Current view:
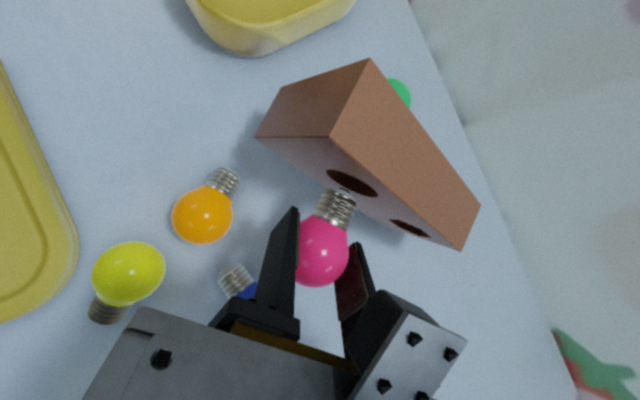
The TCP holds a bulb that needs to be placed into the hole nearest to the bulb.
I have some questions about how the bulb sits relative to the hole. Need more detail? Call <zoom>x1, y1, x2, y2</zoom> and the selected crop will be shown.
<zoom>260, 100, 450, 290</zoom>
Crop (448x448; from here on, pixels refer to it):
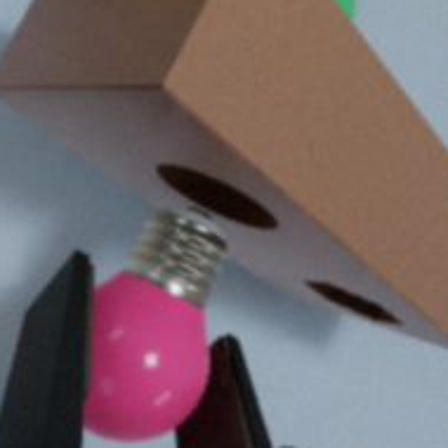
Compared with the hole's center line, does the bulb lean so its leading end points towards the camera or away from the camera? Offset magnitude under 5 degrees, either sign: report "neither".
neither
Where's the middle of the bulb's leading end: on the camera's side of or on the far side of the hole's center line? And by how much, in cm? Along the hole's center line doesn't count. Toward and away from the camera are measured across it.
Hard to tell from this view: probably between 0.3 cm to the camera's side and 0.9 cm to the far side. I'd look again from closer, or from another side.
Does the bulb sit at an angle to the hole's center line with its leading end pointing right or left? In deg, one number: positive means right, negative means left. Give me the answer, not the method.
-1
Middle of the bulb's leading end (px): [201, 210]
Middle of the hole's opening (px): [215, 198]
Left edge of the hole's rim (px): [156, 168]
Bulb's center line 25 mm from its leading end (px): [162, 290]
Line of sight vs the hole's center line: 77 degrees
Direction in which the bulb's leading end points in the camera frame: [0.44, -0.89, 0.11]
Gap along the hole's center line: 0.4 cm
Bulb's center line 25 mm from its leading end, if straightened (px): [161, 289]
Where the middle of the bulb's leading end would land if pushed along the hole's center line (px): [207, 197]
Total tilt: 1 degree
